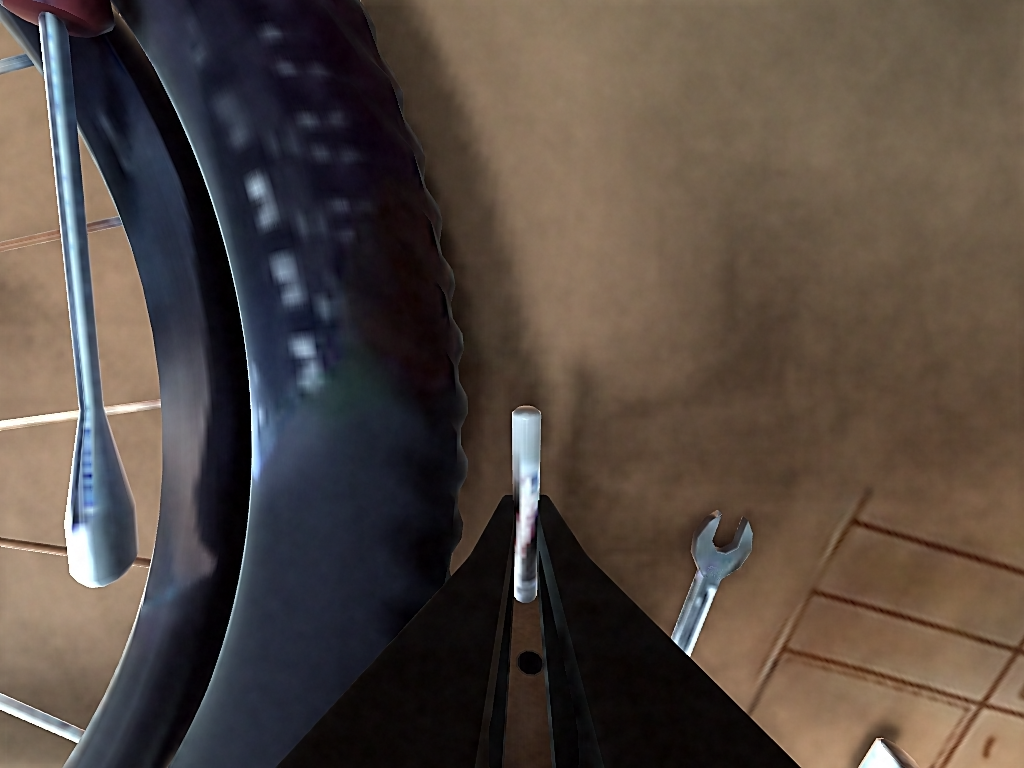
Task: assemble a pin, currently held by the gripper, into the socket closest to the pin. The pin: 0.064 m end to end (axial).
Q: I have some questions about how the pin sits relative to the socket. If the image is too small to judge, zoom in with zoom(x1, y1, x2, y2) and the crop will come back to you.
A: zoom(390, 460, 620, 690)
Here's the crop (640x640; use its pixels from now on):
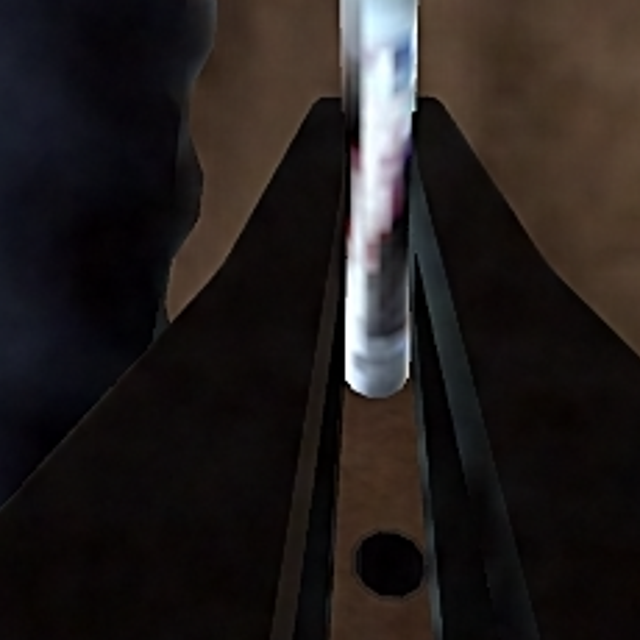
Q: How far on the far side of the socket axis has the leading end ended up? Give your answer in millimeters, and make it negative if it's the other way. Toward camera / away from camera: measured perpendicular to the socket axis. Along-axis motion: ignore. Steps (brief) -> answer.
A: Leading end at (376, 374), socket at (390, 563)
Gap along the axis ≈ 22.7 mm
Pushed straight in, it lands at (362, 546)
Its miss has a component of 12.3 px further from the camera
Scale that way ≈ 7.81 px/mm
Offset = 12.3 / 7.81 = 1.6 mm
Final answer: 1.6
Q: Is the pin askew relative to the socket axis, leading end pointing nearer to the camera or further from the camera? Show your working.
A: Leading end at (376, 374)
30 mm back along its center line: (377, 161)
If it were straight, that would be at (396, 127)
The difference has a component of 30.2 px nearer to the camera
At about 4.84 px/mm, that's 30.2 / 4.84 = 6.2 mm
Its tail end leans asin(6.2 / 30) = 12° that way, so its leading end points further from the camera
Final answer: further
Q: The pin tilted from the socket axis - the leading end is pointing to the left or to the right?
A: right
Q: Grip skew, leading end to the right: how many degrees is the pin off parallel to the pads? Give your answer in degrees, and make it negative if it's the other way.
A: 0
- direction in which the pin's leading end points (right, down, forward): [0.01, 0.93, 0.36]
